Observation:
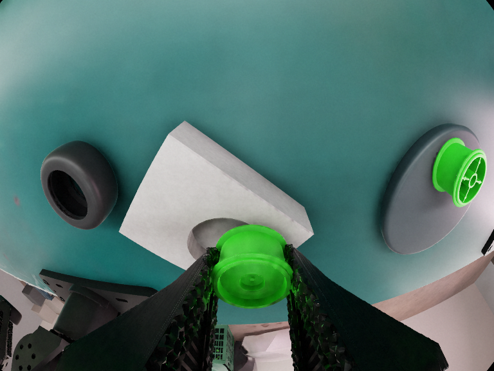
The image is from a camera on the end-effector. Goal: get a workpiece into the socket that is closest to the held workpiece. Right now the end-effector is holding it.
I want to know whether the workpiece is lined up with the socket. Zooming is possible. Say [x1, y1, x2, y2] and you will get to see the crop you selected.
[120, 130, 330, 340]
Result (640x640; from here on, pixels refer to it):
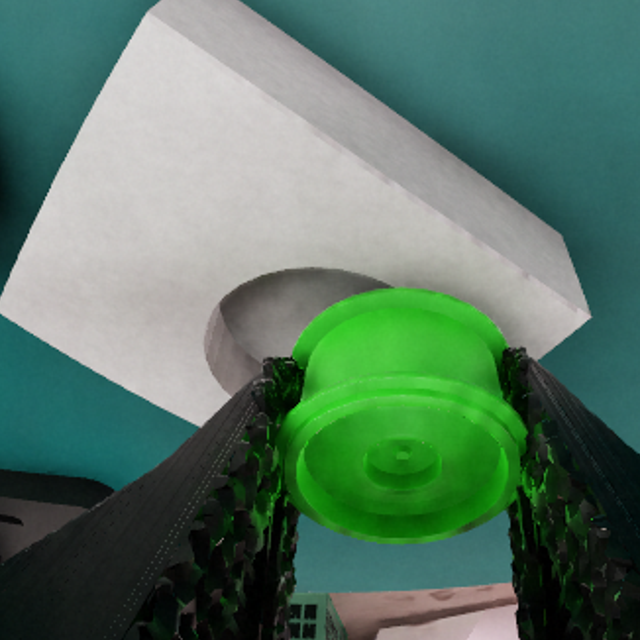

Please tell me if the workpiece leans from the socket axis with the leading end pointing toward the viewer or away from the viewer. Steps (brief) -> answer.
If it were straight, the workpiece would be seen about 48° from end-on
It's seen about 41° from end-on
Its tail end leans 48 - 41 = 7° toward the viewer, so its leading end points away from the viewer
Final answer: Away
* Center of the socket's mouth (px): (322, 361)
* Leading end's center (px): (401, 373)
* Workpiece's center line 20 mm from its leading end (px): (402, 470)
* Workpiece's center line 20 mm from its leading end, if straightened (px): (403, 481)
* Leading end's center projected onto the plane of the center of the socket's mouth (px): (401, 362)
